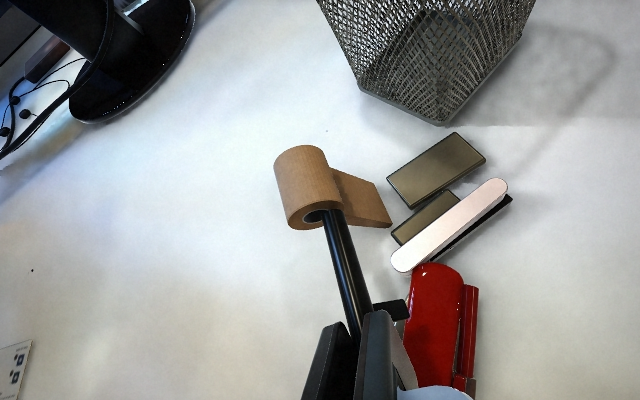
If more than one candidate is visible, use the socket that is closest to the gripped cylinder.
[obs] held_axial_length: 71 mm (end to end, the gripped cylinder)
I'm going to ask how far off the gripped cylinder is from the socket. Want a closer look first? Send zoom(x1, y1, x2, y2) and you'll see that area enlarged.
zoom(270, 160, 410, 300)
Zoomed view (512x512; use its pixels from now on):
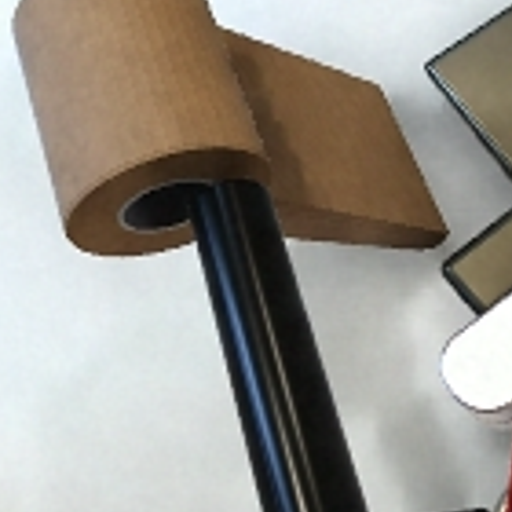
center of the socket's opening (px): (170, 206)
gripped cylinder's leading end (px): (228, 199)
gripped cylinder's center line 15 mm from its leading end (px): (264, 330)
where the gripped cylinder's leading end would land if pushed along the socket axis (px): (219, 175)
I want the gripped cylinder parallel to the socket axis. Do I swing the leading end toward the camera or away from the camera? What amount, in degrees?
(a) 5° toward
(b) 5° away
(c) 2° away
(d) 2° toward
a
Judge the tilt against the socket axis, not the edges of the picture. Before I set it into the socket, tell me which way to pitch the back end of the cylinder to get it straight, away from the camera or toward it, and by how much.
Away from the camera by 5°
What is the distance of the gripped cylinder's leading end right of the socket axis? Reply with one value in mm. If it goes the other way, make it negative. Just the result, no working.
6.1
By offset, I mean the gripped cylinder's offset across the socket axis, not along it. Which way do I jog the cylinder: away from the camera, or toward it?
away
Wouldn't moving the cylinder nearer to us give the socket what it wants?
No
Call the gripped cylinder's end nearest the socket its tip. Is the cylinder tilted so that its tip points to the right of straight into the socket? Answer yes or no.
yes
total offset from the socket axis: 7.0 mm
